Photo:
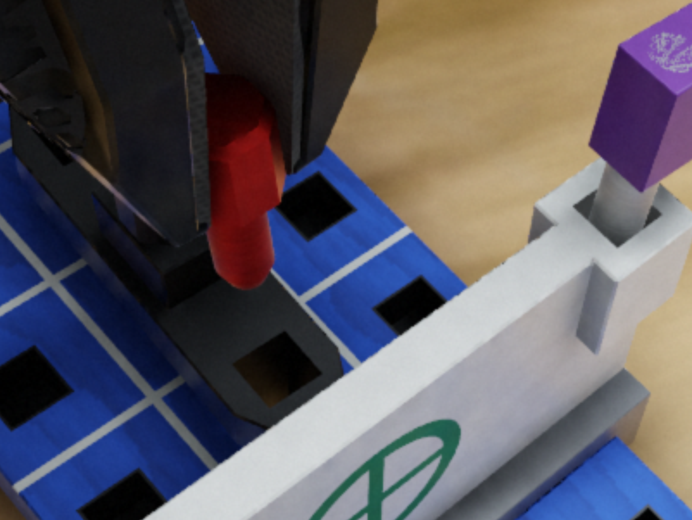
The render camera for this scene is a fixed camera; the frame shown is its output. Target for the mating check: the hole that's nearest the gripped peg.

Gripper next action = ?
Tilt the gripped peg's tail end 3.7 degrees right and 3.7 degrees closer to the camera, pivoting on its leading end. Move the gripped peg 2 mm right and 1 mm closer to the camera. Then slide it straight in.
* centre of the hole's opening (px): [277, 368]
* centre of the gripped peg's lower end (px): [247, 275]
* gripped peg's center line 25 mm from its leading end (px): [216, 123]
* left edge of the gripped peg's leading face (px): [223, 278]
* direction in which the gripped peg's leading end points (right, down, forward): [-0.09, 0.60, 0.79]
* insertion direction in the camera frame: [-0.16, 0.56, 0.81]
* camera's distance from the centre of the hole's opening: 18.7 cm
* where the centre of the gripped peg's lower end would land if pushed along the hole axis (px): [256, 366]
